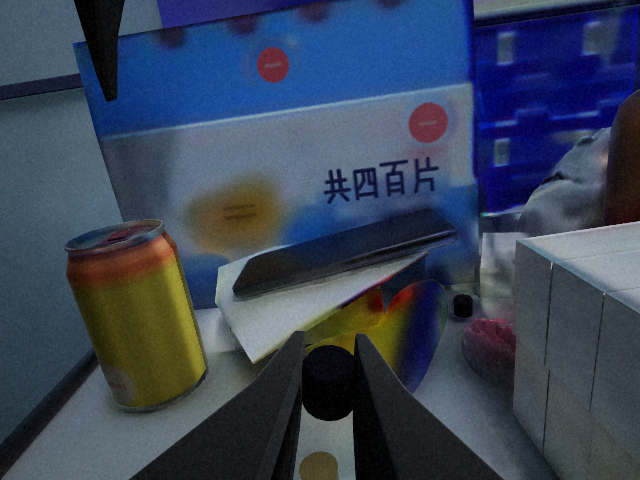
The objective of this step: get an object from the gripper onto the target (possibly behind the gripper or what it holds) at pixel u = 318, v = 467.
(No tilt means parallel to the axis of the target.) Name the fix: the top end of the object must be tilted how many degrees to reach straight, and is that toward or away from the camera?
9 degrees away from the camera
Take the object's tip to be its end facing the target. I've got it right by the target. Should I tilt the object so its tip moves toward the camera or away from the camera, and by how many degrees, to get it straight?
Tip toward the camera, 9°
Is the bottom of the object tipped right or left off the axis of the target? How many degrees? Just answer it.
8° left
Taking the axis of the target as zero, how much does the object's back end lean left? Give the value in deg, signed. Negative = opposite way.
-8
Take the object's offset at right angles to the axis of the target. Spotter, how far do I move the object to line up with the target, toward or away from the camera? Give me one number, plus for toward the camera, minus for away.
+2.3 mm
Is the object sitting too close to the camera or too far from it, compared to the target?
Too far
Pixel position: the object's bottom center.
[328, 399]
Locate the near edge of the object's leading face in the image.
[332, 422]
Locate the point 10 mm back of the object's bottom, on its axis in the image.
[329, 373]
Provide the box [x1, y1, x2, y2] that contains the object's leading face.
[301, 379, 355, 422]
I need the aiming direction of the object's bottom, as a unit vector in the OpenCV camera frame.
[-0.02, 0.89, 0.45]
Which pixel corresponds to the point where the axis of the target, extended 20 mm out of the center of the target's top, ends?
[308, 412]
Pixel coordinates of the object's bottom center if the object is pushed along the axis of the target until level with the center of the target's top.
[338, 456]
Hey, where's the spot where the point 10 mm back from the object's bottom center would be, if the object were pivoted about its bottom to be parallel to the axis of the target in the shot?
[323, 369]
